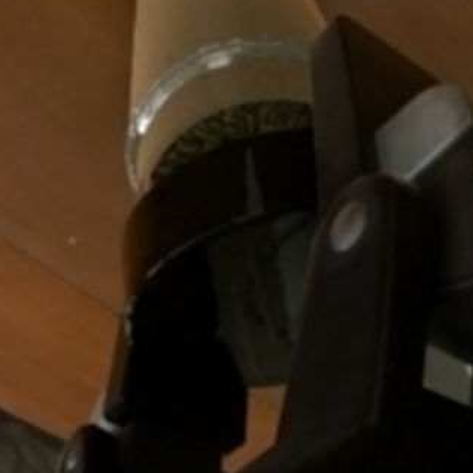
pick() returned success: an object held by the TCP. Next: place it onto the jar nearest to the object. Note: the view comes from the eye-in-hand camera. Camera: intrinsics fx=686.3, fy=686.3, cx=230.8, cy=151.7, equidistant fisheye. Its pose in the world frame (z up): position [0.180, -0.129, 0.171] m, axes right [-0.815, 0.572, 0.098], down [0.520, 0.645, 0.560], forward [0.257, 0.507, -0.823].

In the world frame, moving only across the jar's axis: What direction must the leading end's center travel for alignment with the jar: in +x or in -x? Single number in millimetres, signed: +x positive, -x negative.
0

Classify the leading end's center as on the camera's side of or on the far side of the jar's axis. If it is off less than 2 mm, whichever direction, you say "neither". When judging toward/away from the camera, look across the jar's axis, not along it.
neither

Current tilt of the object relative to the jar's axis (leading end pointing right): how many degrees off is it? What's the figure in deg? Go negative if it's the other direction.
-1

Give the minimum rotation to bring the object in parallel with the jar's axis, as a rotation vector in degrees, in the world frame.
[10, -3, 0]

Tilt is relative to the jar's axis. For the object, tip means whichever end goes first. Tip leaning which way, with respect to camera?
Toward the camera.

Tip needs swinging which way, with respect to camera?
Away from the camera.

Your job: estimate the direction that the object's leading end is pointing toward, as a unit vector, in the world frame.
[-0.05, -0.18, -0.98]

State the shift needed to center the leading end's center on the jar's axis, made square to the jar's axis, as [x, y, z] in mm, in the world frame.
[0.4, 0.0, 0.0]

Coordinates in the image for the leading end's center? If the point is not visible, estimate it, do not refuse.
x=276, y=242

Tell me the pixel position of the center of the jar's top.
x=265, y=204

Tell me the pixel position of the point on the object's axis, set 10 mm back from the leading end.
x=290, y=300

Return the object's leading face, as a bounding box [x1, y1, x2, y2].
[119, 126, 423, 325]

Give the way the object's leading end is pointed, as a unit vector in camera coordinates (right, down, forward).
[-0.15, -0.69, 0.70]

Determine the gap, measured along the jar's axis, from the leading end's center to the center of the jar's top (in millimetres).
9

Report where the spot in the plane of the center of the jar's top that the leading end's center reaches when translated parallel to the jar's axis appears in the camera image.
x=267, y=203

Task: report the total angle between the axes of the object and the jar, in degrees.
11
